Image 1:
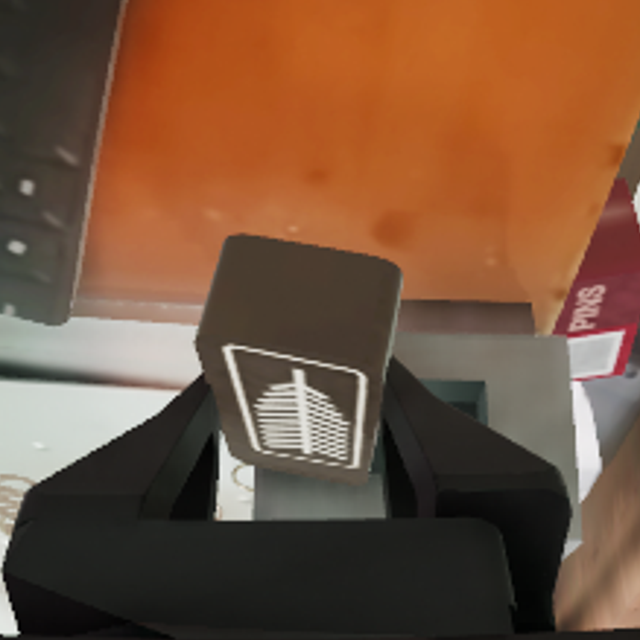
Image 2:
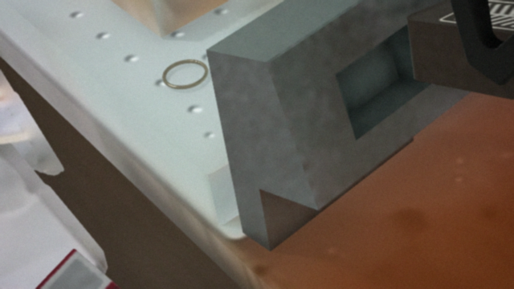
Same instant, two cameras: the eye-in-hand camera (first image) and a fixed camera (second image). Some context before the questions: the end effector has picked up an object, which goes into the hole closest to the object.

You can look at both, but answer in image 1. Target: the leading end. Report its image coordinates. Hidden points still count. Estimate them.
x=308, y=435

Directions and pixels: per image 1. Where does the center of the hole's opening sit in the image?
x=412, y=425

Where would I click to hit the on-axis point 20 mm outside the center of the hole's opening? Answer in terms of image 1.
x=419, y=396

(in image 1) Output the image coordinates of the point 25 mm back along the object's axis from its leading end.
x=304, y=398

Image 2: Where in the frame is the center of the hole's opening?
x=385, y=79

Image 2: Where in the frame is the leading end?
x=436, y=34

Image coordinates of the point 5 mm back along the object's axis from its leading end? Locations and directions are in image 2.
x=447, y=35

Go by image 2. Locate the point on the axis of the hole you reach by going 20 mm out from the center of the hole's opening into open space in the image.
x=427, y=88

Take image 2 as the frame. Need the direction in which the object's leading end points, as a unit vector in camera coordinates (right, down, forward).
[-0.62, -0.18, 0.76]

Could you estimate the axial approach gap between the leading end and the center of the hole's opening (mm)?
1.8

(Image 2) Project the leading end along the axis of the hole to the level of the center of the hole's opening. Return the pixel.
x=432, y=33

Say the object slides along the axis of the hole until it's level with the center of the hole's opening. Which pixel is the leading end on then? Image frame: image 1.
x=308, y=437

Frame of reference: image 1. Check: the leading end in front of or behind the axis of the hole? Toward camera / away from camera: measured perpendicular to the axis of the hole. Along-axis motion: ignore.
In front

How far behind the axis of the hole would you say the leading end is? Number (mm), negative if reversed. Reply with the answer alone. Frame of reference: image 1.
-5.9

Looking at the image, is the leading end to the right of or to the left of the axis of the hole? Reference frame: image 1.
Left

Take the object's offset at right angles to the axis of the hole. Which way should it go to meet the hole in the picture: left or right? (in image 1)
Right

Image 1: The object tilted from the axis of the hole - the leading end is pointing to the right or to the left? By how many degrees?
1 degree right

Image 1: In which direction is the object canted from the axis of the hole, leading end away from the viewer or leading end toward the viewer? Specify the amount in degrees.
0 degrees

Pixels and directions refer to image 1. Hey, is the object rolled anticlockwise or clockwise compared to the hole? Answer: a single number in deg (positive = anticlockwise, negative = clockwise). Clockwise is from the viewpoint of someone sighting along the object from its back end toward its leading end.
-11

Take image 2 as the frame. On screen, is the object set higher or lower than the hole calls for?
higher

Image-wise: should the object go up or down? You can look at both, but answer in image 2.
Down
